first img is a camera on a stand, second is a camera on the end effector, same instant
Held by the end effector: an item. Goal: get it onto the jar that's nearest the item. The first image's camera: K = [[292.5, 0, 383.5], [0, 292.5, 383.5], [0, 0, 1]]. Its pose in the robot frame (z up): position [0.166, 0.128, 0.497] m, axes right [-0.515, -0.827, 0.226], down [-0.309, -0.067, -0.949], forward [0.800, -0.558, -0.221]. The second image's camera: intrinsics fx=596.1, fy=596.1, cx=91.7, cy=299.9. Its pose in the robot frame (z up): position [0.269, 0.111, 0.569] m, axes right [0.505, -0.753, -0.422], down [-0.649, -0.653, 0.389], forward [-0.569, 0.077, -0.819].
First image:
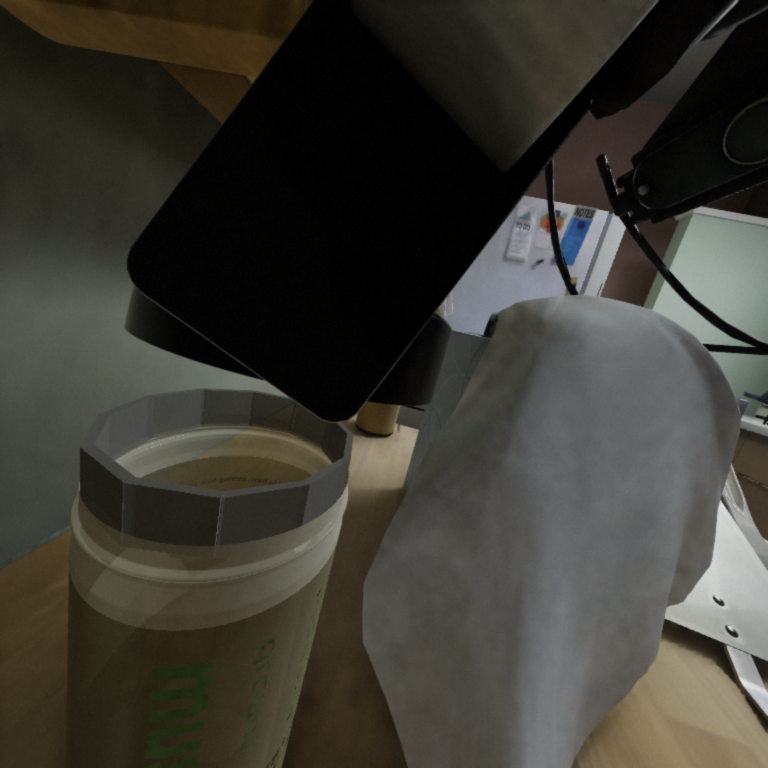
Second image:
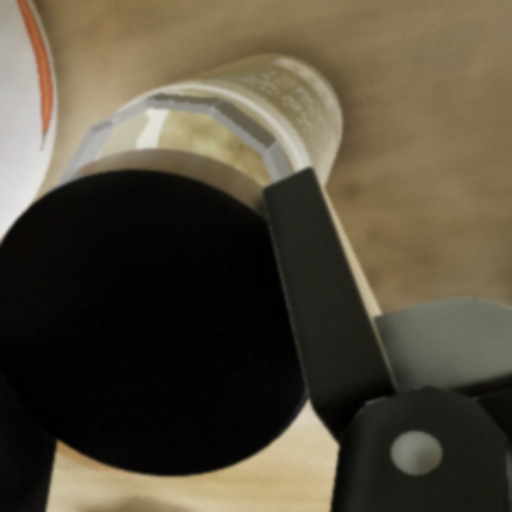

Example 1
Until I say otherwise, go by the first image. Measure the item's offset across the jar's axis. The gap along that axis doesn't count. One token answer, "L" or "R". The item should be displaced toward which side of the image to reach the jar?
L

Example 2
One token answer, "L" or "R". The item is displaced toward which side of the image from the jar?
R

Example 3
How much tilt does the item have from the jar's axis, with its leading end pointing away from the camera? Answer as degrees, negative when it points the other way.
-5

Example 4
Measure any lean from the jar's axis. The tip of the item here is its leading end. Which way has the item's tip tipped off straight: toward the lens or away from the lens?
Toward the lens, by 5°.

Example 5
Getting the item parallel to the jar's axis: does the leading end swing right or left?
Right

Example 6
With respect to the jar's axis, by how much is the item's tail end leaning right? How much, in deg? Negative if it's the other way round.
5
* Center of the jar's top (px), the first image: (243, 425)
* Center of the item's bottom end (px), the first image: (301, 362)
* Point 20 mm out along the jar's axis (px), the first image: (256, 323)
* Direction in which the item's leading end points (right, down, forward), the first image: [-0.27, 0.96, 0.11]
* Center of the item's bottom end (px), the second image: (156, 303)
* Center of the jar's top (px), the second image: (165, 226)
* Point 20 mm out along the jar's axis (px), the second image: (123, 264)
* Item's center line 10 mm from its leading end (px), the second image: (141, 331)
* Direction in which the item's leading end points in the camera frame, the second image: [0.31, -0.41, 0.86]
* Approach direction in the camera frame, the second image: [0.42, -0.39, 0.82]
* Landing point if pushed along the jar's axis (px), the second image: (183, 272)
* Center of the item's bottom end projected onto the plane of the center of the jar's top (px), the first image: (289, 434)

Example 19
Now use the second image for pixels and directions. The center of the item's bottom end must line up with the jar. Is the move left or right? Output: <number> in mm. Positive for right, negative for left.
-3.9

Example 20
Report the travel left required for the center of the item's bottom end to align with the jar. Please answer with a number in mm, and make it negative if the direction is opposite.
3.9
